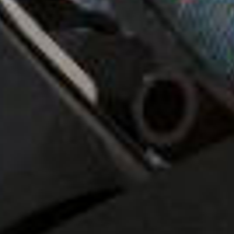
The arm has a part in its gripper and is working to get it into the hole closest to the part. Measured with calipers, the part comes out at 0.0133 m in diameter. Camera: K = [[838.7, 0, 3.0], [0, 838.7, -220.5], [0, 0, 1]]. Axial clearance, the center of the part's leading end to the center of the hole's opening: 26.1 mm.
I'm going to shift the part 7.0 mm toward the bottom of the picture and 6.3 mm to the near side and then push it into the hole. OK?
Not yet. That move goes the wrong way. Swing the part's back end 9.8 degrees toward the bottom of the picture and 17.4 degrees to the far side, pivoting on its leading end. Move the part 7.0 mm toward the top of the picture and 6.3 mm to the near side. Then push it straight in.

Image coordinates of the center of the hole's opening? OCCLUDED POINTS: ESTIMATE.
[164, 106]

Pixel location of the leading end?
[69, 97]

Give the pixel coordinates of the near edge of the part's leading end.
[92, 109]

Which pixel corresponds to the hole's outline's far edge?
[144, 98]

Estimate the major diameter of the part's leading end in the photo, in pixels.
57 px

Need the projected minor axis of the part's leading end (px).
50 px

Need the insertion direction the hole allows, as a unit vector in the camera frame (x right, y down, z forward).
[0.70, 0.47, 0.53]

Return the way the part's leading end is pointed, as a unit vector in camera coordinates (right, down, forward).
[0.42, 0.60, 0.68]

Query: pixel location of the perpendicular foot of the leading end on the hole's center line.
[98, 76]

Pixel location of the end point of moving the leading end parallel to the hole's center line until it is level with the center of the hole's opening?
[136, 125]

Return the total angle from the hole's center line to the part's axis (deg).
19.9 degrees
